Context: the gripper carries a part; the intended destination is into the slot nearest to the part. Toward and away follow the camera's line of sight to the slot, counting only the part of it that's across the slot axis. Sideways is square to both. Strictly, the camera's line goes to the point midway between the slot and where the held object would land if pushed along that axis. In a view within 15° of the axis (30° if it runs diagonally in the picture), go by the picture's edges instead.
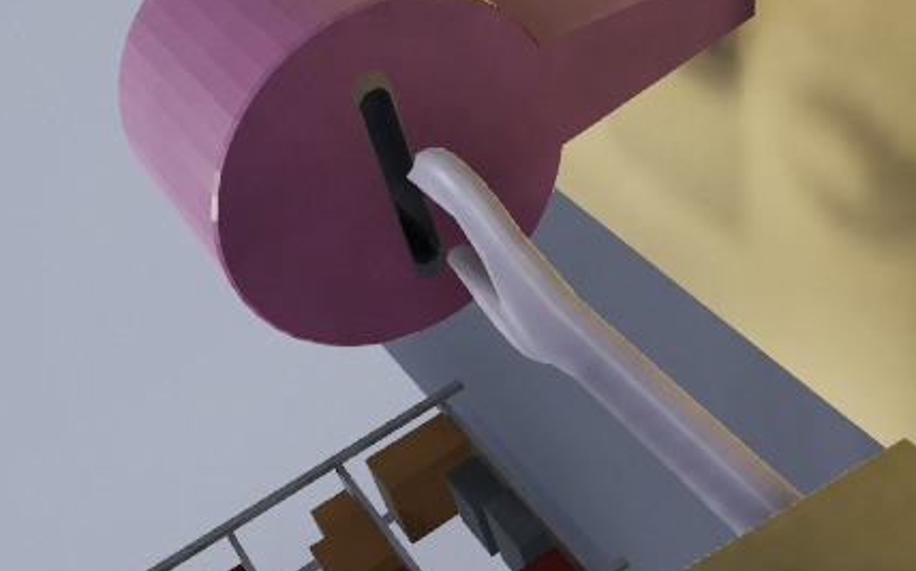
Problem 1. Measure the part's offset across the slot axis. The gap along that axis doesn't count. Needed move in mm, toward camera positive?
-4 mm
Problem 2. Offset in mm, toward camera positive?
4 mm
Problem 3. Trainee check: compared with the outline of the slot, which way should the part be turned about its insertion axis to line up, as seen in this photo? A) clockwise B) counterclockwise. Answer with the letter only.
A
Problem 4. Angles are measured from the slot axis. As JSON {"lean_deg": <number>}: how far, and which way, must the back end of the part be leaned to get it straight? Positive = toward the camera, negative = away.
{"lean_deg": -5}
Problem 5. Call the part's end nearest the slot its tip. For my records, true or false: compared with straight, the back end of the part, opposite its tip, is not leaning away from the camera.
True
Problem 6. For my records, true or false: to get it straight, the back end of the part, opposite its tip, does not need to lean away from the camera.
False
